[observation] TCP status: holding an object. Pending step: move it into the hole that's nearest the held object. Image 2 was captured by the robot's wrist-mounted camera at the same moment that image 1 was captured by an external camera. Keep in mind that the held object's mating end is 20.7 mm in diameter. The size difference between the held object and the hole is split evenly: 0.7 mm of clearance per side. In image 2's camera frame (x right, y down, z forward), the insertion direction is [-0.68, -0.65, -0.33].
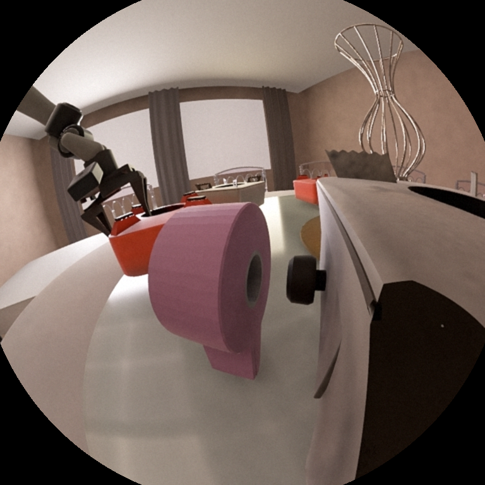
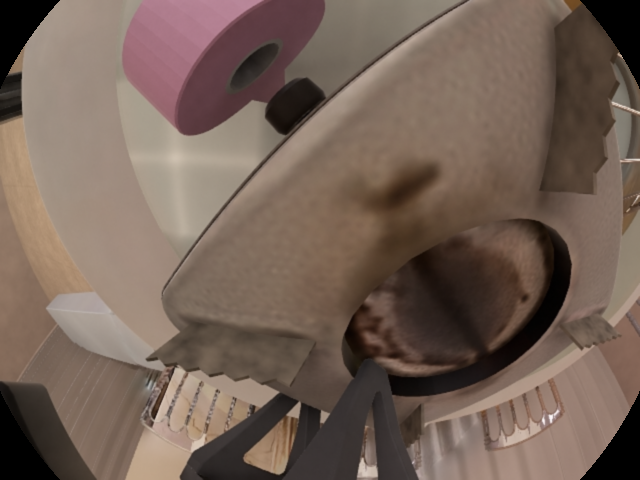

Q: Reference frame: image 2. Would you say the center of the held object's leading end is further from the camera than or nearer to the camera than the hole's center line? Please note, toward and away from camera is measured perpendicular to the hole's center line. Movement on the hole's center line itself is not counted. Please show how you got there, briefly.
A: Image 2: leading end at x=282, y=94, hole at x=254, y=66
Image 1: leading end at x=288, y=278, hole at x=255, y=279
Let g be the gap along the axis, d the offset away from image 2's camera, and s the offset to the right in image 2
s ≈ -0.5 mm
In image 2 it looks 13.4 mm out along the axis: 0.94 g + 0.34 d = 13.4
In image 1 it looks -1.5 mm across the axis (down is positive): 0.86 d - 0.51 s = -1.5
Solving: g = 15.0 mm, d = -2.0 mm
=> Nearer
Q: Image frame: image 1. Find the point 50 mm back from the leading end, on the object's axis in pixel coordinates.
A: x=398, y=281
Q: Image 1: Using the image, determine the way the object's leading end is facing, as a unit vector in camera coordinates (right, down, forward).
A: [-0.93, -0.02, 0.36]
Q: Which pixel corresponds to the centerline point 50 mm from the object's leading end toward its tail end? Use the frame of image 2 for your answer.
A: x=380, y=197
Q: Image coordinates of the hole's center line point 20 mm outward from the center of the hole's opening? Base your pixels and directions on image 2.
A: x=294, y=103
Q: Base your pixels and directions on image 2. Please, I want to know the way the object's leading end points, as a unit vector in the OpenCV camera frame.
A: [-0.69, -0.65, -0.32]
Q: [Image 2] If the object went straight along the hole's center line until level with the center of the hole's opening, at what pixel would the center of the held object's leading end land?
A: x=252, y=66
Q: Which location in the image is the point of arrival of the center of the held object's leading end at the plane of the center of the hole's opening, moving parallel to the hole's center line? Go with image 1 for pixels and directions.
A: x=254, y=276
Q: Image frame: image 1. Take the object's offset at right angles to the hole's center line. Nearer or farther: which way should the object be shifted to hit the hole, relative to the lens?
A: Farther
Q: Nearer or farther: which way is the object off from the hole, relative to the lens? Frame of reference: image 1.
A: Nearer
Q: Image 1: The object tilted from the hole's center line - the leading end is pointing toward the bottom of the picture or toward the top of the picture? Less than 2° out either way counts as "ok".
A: ok
